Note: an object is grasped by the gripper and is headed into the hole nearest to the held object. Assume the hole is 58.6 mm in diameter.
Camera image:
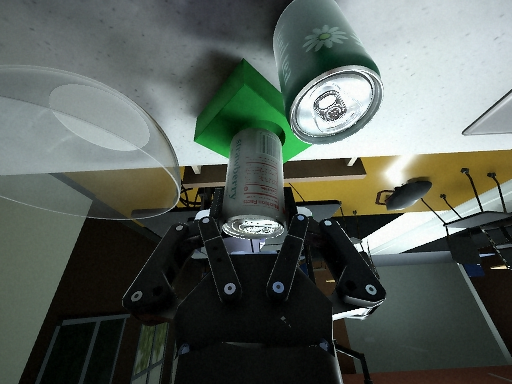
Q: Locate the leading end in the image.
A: [256, 142]

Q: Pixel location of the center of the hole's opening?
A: [260, 140]

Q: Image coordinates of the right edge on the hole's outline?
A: [285, 138]

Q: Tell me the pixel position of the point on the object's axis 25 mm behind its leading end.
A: [255, 159]

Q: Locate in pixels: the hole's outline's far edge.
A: [261, 156]

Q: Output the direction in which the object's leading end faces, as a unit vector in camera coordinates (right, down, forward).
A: [0.03, -0.86, 0.51]

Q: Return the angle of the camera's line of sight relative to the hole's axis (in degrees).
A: 46°

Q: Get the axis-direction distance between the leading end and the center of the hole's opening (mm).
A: 4 mm

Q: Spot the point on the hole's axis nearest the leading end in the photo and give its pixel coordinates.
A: [260, 142]

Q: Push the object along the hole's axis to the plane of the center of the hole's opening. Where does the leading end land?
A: [256, 140]

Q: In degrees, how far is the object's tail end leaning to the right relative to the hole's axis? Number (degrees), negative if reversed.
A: -4

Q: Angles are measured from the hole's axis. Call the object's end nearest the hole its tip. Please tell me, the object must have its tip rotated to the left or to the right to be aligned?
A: To the left.

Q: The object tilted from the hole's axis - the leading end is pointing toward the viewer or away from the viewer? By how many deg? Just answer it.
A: Away, 2°
